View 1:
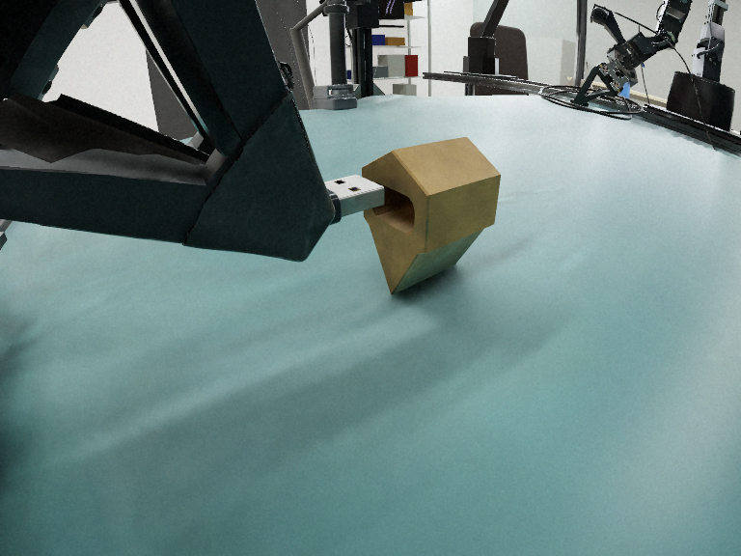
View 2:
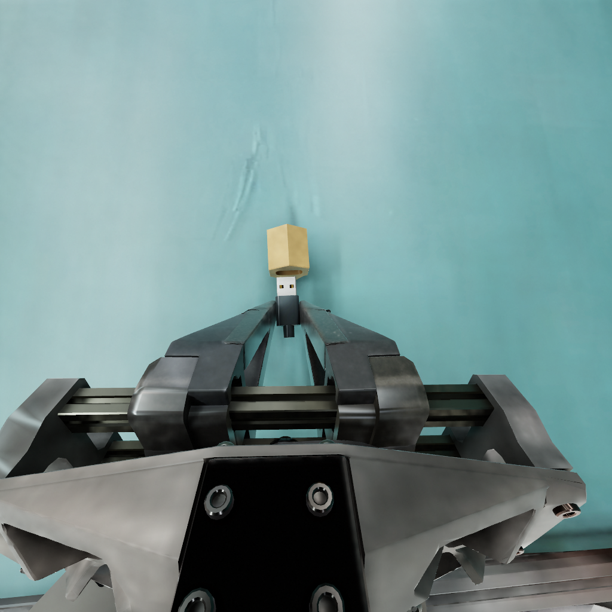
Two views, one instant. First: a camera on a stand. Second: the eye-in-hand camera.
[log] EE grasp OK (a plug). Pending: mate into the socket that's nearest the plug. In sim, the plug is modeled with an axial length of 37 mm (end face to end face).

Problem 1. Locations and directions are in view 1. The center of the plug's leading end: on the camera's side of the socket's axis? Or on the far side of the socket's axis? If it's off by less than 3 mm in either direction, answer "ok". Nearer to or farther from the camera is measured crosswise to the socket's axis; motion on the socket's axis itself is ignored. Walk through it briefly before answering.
View 1: leading end at (368, 189), socket at (391, 207)
View 2: leading end at (286, 278), socket at (289, 272)
Let g be the gap along the axis, d the offset away from view 1's camera, and s the offset downward in view 1
s ≈ -5.8 mm
In view 1 it looks 3.6 mm out along the axis: 0.82 g + 0.57 d + 0.02 s = 3.6
In view 2 it looks -2.0 mm across the axis (right is positive): -0.9 d + 0.44 s = -2.0
Solving: g = 5.0 mm, d = -0.6 mm
Answer: ok
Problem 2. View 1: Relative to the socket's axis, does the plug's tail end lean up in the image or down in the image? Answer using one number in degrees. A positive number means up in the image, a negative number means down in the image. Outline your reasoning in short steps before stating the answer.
Leading end at (368, 189)
10 mm back along its center line: (332, 198)
If it were straight, that would be at (332, 199)
The difference has a component of 0.7 px up in the image
At about 4.45 px/mm, that's 0.7 / 4.45 = 0.2 mm
Its tail end leans asin(0.2 / 10) = 1° that way, so its leading end points down in the image
Answer: 1
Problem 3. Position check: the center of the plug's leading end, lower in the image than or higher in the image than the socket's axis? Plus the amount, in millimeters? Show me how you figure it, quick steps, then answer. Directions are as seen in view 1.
Leading end at (368, 189), socket at (391, 207)
Gap along the axis ≈ 5.0 mm
Pushed straight in, it lands at (385, 184)
Its miss has a component of 23.8 px up in the image
Scale that way ≈ 4.08 px/mm
Offset = 23.8 / 4.08 = 5.8 mm
Answer: higher, 5.8 mm
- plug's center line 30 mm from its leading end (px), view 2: (288, 326)
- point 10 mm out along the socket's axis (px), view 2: (289, 287)
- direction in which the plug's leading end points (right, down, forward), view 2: [-0.06, -0.98, 0.19]
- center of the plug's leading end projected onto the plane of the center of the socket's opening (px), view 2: (285, 270)
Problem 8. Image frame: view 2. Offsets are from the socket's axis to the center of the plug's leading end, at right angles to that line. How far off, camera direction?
5.5 mm too close to the camera.
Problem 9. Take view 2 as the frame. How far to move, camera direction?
5.5 mm away from the camera.
